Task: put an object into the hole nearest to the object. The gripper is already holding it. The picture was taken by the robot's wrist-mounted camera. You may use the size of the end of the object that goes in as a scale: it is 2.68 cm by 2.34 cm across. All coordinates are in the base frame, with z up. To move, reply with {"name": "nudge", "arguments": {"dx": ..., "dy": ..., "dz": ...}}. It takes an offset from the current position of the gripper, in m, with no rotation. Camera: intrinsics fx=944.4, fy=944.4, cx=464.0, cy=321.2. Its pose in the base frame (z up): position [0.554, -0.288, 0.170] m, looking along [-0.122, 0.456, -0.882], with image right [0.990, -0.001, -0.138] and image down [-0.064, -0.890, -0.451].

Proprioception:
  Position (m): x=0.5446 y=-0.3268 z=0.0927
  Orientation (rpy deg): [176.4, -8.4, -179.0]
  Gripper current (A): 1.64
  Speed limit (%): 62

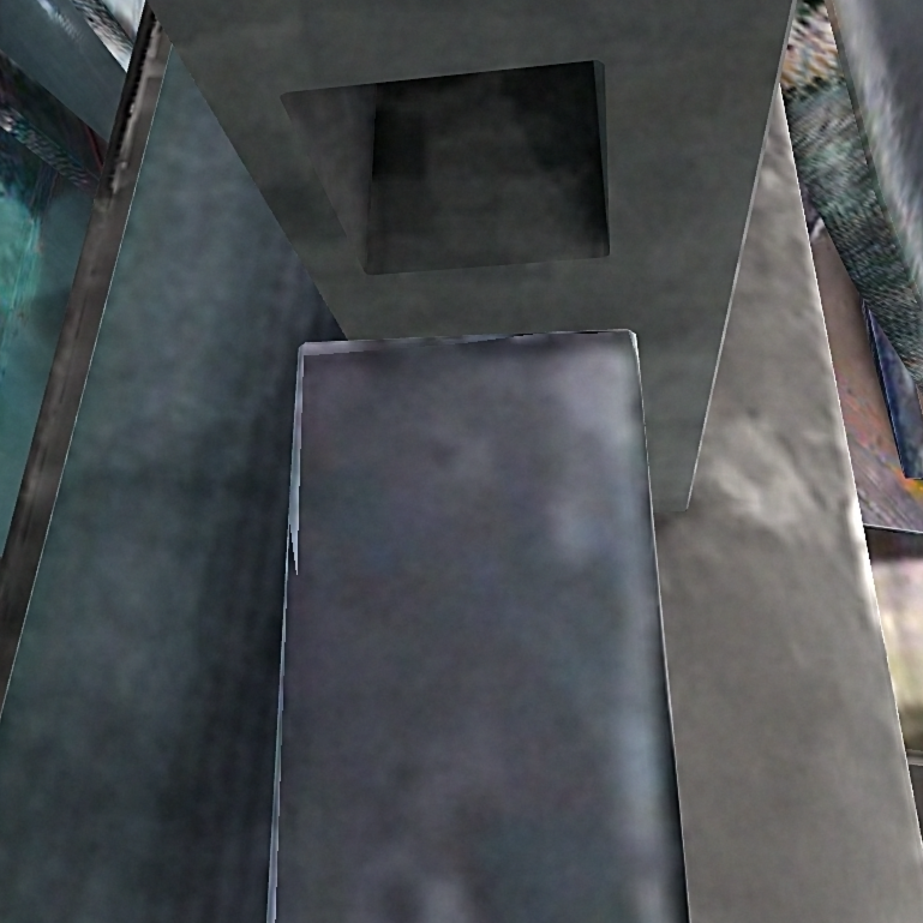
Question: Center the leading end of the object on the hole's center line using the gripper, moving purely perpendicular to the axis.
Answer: {"name": "nudge", "arguments": {"dx": 0.0000, "dy": 0.0000, "dz": -0.0007}}

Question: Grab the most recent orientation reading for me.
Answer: [176.4, -8.4, -179.0]

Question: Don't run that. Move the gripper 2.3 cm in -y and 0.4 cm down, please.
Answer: {"name": "nudge", "arguments": {"dx": 0.0000, "dy": -0.0230, "dz": -0.0040}}
